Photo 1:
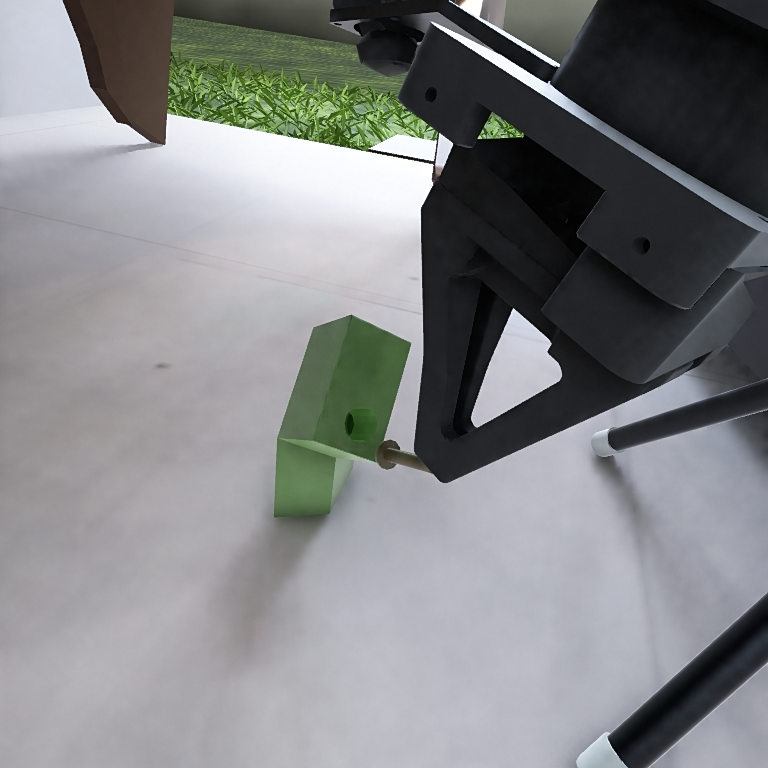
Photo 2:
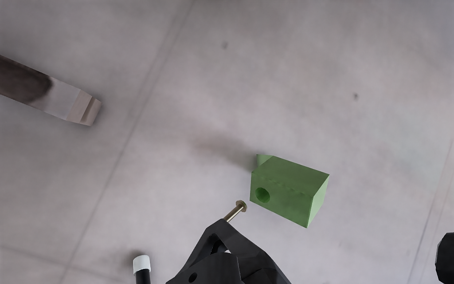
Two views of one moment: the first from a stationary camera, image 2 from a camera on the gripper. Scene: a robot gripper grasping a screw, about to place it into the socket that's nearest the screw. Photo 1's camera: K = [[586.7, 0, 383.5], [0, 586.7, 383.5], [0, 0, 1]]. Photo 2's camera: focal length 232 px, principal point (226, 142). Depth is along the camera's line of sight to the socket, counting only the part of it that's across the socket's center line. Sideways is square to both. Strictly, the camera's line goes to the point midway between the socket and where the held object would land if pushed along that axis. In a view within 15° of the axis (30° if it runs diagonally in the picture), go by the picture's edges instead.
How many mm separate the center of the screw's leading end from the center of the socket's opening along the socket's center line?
12.8 mm

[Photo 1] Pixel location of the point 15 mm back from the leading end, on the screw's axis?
(410, 460)

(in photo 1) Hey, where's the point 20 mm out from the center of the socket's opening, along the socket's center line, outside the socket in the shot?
(389, 424)

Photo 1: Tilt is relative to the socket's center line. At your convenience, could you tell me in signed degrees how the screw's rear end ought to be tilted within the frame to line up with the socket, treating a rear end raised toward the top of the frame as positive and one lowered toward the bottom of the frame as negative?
+5.5°

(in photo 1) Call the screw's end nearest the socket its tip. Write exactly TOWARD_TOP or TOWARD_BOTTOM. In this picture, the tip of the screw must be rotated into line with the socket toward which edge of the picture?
TOWARD_BOTTOM

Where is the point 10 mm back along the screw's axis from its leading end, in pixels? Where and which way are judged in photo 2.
(234, 212)

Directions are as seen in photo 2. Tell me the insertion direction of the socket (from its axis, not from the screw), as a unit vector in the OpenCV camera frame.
[0.62, -0.32, 0.72]

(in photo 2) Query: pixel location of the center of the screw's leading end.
(243, 204)

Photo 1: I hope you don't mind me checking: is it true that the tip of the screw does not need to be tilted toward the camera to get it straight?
Yes

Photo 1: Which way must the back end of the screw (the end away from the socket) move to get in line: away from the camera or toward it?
Toward it

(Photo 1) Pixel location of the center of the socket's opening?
(361, 424)

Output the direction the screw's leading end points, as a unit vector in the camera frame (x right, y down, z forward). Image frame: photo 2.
[0.67, -0.41, 0.62]

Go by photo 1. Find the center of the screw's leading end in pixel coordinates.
(383, 453)

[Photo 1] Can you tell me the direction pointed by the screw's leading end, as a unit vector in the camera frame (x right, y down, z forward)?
[-0.58, -0.05, 0.81]

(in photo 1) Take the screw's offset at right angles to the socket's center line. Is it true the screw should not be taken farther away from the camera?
Yes

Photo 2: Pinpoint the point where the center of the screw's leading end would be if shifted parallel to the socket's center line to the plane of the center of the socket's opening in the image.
(252, 196)

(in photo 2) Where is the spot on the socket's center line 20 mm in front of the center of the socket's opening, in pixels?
(248, 208)

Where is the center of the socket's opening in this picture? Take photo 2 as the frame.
(262, 195)

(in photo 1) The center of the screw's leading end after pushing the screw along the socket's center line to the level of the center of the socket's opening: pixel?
(365, 451)
